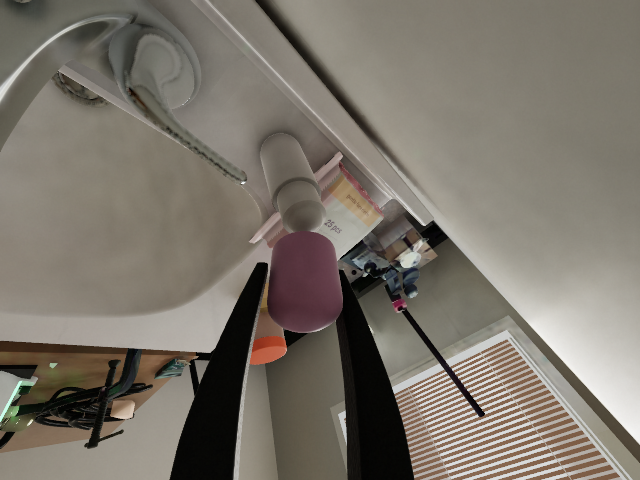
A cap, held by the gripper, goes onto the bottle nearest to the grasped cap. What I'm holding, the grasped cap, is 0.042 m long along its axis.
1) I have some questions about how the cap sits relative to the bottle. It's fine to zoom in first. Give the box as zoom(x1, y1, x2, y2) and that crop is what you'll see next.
zoom(240, 210, 350, 320)
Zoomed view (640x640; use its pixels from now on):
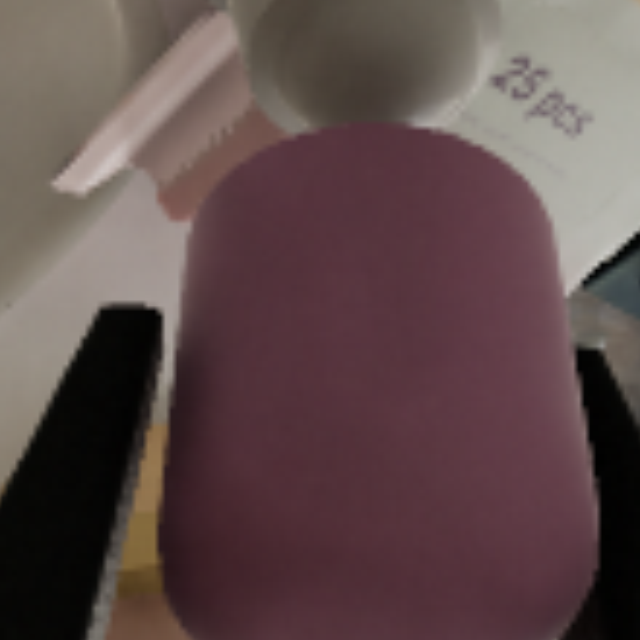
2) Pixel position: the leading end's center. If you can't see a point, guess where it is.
(372, 263)
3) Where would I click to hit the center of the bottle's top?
(401, 116)
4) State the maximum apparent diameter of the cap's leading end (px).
371
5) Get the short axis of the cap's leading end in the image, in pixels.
263
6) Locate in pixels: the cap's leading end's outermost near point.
(326, 124)
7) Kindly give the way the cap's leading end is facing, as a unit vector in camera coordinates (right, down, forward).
[-0.07, -0.66, 0.75]
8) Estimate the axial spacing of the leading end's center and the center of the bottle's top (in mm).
19.8
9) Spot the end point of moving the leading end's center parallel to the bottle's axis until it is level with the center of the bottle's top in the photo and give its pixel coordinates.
(331, 130)
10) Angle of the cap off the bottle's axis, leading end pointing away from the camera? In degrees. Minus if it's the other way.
+7.1
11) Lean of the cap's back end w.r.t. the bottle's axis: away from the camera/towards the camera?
Towards
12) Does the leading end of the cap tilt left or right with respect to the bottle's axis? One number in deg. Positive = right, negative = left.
+10.6
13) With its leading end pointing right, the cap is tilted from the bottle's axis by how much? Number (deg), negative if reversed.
+10.6
